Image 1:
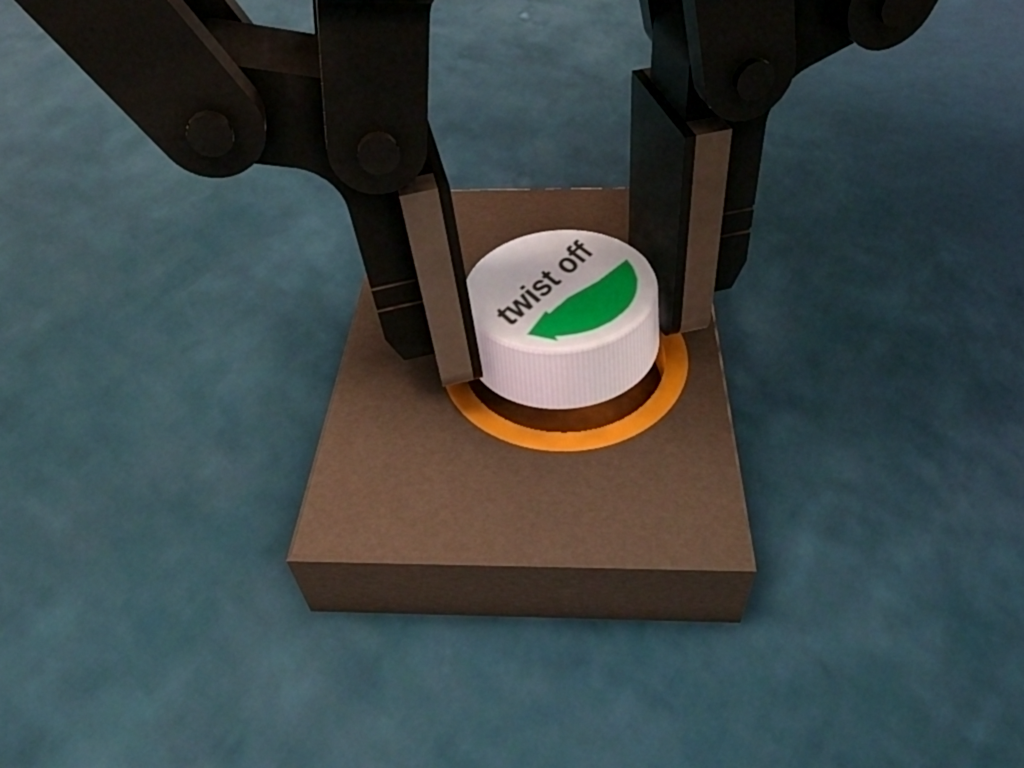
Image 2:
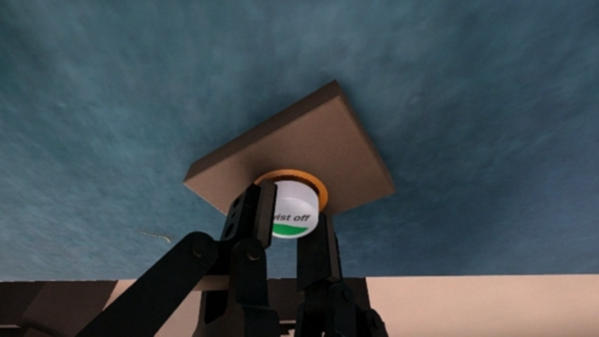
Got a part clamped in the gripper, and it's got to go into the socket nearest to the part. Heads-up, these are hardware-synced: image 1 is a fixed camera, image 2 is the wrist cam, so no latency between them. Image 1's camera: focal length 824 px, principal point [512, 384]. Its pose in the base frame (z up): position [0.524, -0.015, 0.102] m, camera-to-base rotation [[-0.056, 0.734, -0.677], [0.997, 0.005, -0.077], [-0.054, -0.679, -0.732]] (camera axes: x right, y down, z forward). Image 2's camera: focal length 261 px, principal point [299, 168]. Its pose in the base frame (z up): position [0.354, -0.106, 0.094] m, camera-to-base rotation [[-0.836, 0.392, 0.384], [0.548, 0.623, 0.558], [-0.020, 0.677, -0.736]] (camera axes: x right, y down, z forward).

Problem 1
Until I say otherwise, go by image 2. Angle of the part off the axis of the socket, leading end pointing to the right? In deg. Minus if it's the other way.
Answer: 0
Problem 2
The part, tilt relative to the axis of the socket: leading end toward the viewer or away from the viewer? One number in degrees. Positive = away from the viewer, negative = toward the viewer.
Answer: 3
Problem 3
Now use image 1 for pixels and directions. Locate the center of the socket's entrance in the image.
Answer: [563, 354]
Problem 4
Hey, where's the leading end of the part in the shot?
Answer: [562, 340]
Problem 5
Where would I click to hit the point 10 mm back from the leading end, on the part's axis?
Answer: [559, 295]
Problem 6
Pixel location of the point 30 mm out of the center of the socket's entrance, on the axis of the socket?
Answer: [561, 213]
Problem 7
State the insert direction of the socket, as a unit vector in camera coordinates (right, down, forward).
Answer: [0.05, 0.68, 0.73]
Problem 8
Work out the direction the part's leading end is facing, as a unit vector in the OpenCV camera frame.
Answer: [0.09, 0.71, 0.70]
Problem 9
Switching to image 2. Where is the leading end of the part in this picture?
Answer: [288, 202]
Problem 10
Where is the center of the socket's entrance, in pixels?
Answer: [288, 197]
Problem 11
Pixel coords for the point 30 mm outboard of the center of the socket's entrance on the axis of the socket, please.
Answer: [285, 245]
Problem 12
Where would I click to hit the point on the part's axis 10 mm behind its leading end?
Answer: [287, 216]
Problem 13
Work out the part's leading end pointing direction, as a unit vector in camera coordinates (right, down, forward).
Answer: [0.01, -0.64, 0.77]
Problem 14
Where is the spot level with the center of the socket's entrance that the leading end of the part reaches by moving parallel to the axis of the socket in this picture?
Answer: [288, 197]
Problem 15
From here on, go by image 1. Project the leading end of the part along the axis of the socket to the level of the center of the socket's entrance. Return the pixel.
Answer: [562, 354]
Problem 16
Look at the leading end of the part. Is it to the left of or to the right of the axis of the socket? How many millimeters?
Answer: 0.1 mm left
